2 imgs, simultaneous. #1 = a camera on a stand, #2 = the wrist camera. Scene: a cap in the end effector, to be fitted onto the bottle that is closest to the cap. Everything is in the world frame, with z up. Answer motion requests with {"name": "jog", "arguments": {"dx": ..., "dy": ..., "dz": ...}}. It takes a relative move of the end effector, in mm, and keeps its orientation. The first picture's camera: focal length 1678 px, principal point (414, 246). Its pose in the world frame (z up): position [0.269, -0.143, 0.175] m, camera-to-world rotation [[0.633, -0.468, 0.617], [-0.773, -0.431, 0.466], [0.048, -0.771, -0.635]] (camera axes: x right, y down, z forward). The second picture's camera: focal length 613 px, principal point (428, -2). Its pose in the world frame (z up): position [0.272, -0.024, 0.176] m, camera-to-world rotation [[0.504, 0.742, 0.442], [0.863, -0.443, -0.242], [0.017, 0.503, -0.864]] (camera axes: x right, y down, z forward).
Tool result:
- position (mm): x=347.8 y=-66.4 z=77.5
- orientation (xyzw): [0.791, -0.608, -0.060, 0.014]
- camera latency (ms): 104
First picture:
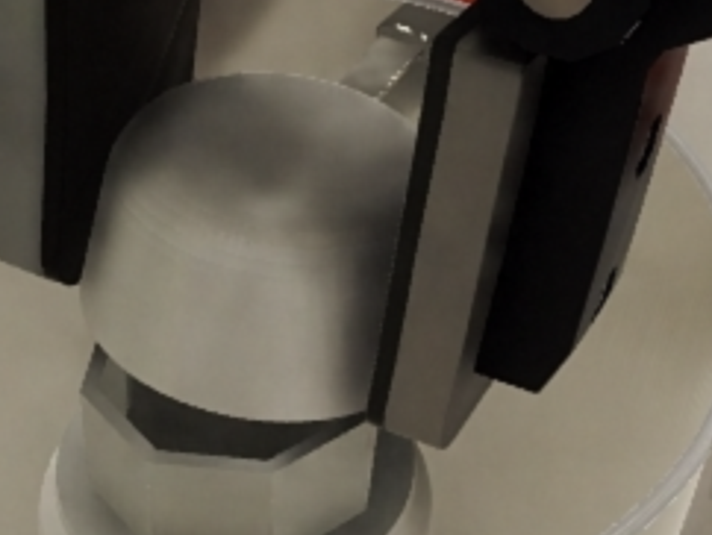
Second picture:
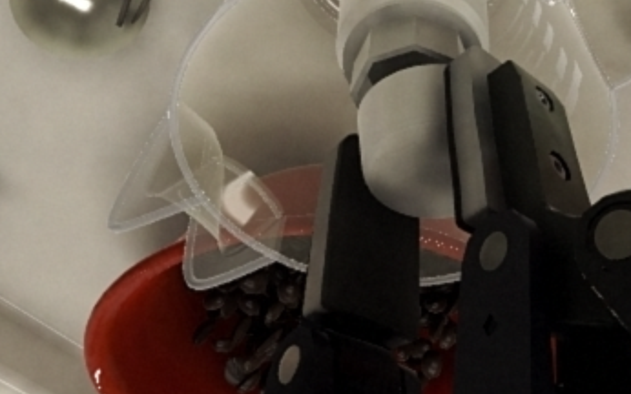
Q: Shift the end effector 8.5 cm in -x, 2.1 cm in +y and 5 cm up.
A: {"name": "jog", "arguments": {"dx": -85.0, "dy": 21.0, "dz": 50.0}}

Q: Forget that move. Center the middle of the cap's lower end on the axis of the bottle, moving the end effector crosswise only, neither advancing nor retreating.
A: {"name": "jog", "arguments": {"dx": -5.9, "dy": -1.7, "dz": 0.0}}

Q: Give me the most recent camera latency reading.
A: 104 ms
